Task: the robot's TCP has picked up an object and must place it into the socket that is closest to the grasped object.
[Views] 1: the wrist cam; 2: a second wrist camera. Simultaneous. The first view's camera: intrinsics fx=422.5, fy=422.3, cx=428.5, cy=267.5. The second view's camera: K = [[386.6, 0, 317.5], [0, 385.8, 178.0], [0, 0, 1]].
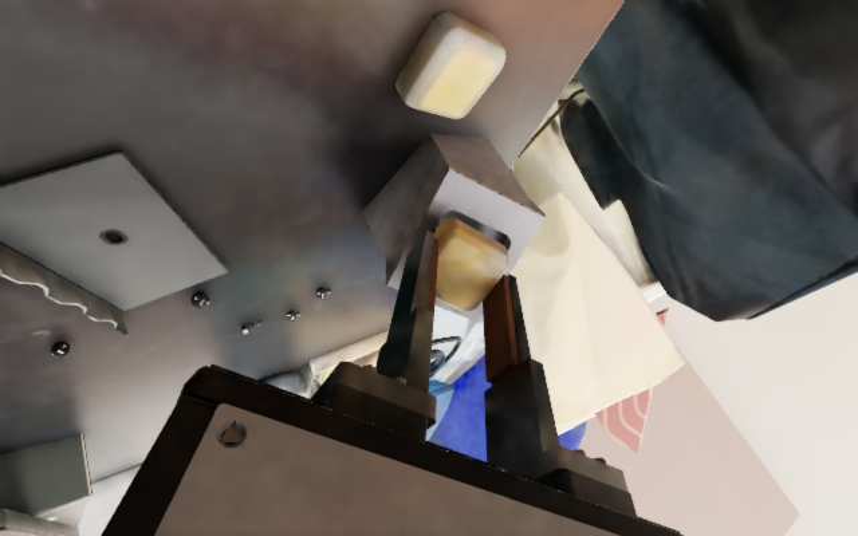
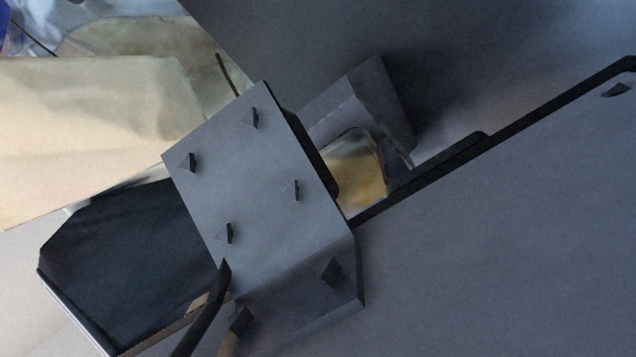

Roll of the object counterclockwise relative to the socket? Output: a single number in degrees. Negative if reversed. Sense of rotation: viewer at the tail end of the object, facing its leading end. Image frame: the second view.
-3.6
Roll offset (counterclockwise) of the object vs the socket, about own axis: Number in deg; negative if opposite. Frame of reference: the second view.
-3.6
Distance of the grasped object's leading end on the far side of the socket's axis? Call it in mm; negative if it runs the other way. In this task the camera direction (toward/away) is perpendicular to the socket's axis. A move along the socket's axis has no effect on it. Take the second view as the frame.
-2.2
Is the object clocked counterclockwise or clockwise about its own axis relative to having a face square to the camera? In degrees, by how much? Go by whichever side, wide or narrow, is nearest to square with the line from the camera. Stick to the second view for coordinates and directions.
19.5° counterclockwise
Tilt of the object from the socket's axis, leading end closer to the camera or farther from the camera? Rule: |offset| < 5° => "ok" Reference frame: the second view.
ok
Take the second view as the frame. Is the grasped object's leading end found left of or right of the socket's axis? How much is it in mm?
1.1 mm right
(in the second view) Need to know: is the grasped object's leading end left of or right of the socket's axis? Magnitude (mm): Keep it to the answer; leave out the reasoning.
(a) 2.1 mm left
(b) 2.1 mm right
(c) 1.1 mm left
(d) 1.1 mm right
d
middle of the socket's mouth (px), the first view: [462, 256]
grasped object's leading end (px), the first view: [458, 260]
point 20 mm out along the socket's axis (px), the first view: [470, 277]
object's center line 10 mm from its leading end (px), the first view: [461, 272]
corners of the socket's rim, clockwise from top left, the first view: [447, 206], [515, 239], [476, 300], [410, 272]
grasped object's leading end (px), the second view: [350, 168]
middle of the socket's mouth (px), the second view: [347, 168]
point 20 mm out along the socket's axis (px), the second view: [354, 192]
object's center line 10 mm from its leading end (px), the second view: [352, 178]
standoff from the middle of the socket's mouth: 3.4 mm
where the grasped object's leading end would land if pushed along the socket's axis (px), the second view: [348, 164]
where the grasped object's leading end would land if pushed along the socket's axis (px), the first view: [457, 257]
